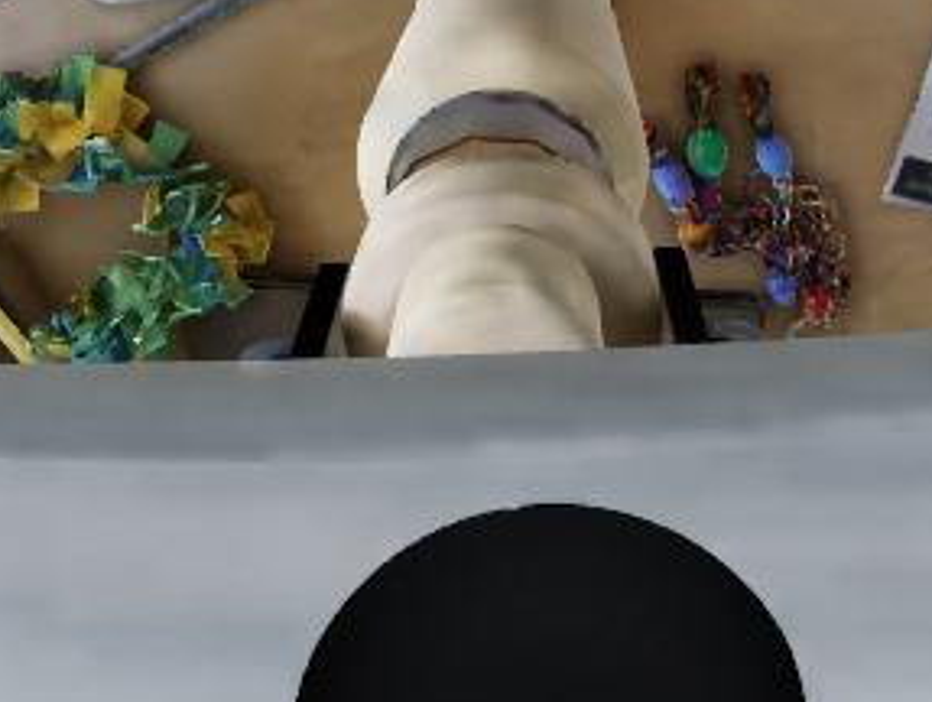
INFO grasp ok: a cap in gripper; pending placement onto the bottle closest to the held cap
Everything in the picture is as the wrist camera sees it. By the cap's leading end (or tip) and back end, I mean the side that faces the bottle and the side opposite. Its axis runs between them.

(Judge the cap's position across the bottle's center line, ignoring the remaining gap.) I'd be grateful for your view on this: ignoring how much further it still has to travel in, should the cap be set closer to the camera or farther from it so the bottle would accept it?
farther
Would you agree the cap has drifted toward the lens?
Yes
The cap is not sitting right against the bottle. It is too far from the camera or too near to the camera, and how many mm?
Too near to the camera, by 7.1 mm.
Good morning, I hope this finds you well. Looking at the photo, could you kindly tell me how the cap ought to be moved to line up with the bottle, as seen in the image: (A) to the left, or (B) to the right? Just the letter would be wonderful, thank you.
A
